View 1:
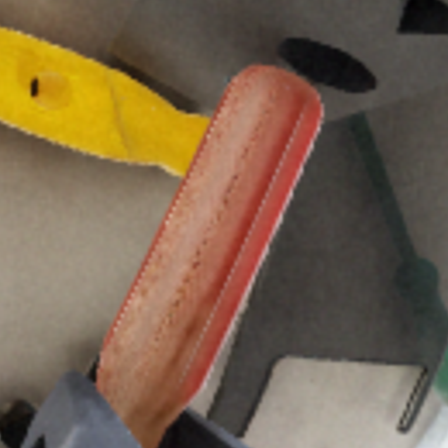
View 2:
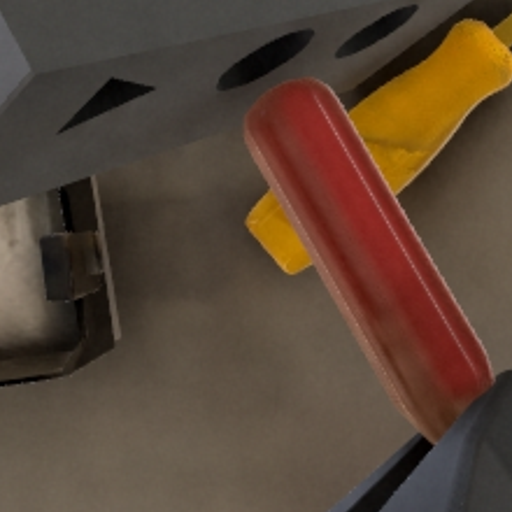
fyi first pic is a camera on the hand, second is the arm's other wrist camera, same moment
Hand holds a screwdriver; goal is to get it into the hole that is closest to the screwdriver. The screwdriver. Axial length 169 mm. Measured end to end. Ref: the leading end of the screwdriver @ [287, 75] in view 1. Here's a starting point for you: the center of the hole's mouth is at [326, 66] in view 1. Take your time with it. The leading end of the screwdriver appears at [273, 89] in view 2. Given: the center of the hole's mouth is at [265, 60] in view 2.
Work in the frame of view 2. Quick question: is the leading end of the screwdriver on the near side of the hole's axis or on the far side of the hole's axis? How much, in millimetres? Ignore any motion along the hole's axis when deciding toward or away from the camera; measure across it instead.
far side, 6 mm
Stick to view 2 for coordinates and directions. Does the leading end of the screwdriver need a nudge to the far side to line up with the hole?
no
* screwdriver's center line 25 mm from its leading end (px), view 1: [231, 199]
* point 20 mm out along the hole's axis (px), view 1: [282, 166]
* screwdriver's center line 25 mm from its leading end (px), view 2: [345, 213]
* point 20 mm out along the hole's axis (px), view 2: [324, 163]
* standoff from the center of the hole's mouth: 4 mm
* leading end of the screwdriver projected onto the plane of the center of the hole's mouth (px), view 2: [263, 71]
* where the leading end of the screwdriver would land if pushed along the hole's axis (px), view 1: [295, 58]
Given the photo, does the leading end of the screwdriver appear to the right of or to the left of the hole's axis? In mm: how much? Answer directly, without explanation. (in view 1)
left, 6 mm
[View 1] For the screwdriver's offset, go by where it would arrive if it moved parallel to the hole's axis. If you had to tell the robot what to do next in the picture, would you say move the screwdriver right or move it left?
I'd say move it right.
